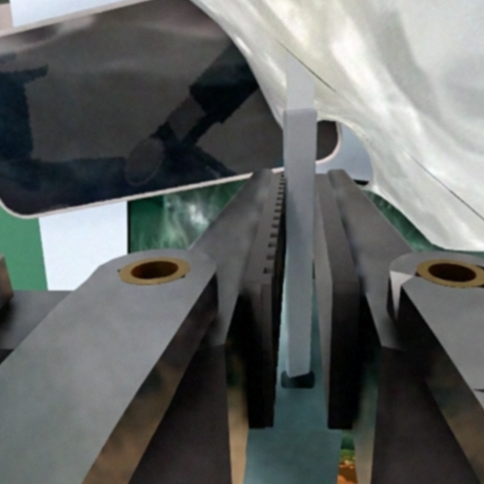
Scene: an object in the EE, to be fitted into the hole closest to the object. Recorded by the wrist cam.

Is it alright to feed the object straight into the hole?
Not yet. Twist the object 17° clockwise, as seen from its rear end. Then guide it straight in.
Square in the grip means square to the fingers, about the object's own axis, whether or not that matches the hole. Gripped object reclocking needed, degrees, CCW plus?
-17°
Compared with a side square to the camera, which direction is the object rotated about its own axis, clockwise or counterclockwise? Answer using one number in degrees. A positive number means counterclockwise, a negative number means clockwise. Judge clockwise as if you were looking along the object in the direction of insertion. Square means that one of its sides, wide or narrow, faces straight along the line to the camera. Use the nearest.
+18
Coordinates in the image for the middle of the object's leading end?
(297, 372)
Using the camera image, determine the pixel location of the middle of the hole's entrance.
(297, 379)
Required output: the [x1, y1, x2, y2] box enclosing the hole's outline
[280, 370, 315, 388]
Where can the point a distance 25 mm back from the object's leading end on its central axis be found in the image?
(298, 312)
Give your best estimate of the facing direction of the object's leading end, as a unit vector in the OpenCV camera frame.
[0.00, 0.84, 0.54]
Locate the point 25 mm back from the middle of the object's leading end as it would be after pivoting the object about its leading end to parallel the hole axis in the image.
(298, 310)
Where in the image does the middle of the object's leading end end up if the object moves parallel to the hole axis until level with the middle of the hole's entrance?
(297, 379)
